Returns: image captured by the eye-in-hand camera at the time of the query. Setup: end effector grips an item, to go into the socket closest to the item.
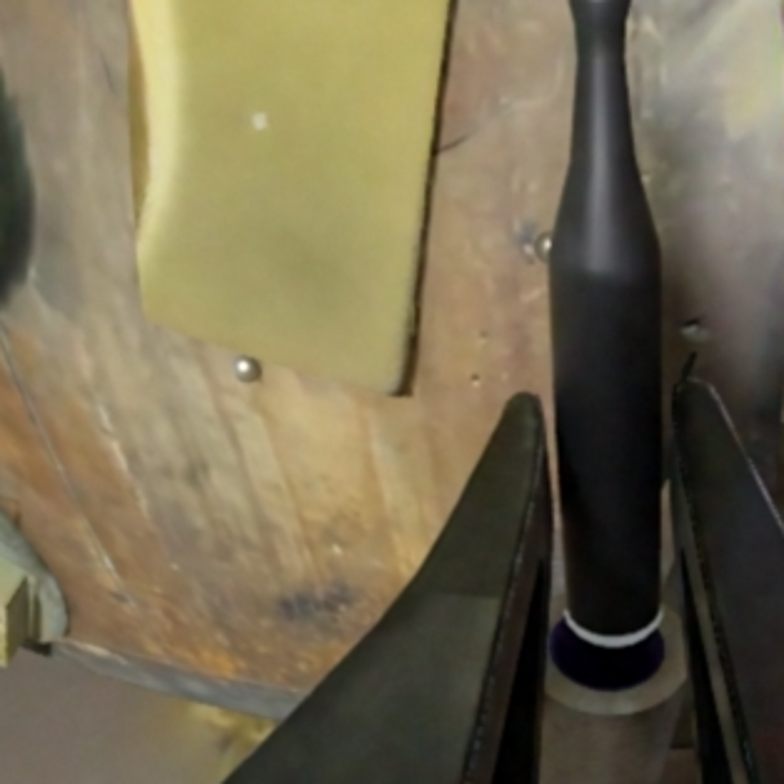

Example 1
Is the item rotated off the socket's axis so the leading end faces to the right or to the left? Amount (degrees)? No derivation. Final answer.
6.1° right
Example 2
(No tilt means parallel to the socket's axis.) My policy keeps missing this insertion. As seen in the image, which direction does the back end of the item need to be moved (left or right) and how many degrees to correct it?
Right, 6.1 degrees
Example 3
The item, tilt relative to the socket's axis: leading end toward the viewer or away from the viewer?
toward
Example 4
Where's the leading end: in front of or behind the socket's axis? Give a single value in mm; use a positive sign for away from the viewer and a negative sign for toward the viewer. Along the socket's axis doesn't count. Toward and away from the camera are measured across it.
-3.0
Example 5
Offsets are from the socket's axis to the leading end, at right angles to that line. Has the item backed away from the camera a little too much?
No
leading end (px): (614, 621)
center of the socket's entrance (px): (607, 646)
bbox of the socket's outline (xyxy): [554, 607, 659, 687]
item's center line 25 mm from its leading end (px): (610, 490)
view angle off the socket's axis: 33.5°
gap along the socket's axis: 11.5 mm
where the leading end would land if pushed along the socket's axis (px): (608, 662)
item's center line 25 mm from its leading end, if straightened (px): (629, 509)
